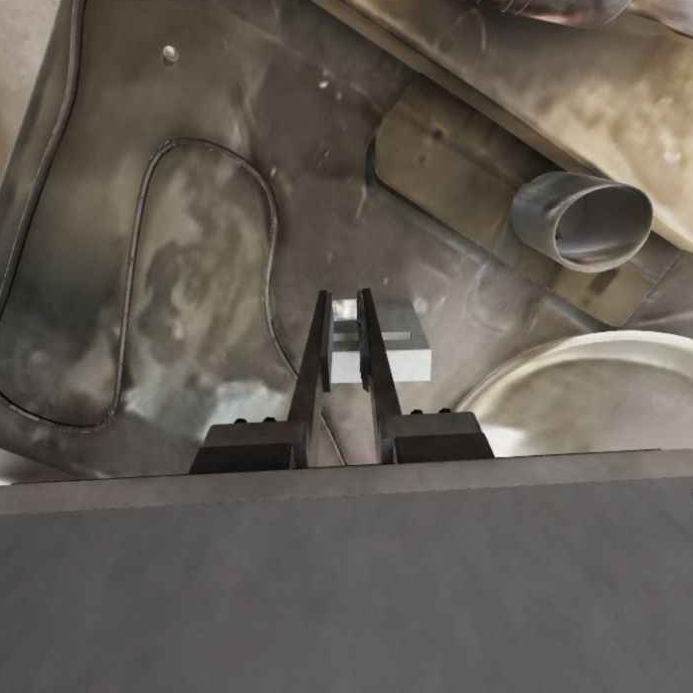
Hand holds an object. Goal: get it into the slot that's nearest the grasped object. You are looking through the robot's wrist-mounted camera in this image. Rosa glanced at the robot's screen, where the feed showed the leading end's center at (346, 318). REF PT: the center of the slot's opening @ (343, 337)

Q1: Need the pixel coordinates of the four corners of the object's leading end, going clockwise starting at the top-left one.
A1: (331, 315), (360, 314), (360, 320), (331, 322)
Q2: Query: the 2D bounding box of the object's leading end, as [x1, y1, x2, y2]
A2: [331, 314, 360, 322]
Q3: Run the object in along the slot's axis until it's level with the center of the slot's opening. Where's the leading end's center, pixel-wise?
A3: (346, 340)
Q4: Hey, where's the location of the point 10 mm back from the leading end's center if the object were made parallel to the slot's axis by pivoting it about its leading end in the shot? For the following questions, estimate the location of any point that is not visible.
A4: (345, 301)
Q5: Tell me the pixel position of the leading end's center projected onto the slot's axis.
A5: (342, 315)
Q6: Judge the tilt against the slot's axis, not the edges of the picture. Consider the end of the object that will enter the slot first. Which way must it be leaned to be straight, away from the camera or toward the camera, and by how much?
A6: Toward the camera, 22.4°
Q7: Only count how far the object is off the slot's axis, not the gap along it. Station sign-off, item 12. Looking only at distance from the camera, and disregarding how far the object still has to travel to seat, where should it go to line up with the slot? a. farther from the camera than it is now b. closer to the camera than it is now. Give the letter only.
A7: a
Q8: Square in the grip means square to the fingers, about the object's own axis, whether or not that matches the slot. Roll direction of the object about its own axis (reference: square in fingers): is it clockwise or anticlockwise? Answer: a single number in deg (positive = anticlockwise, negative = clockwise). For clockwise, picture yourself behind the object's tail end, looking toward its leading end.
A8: 0.2
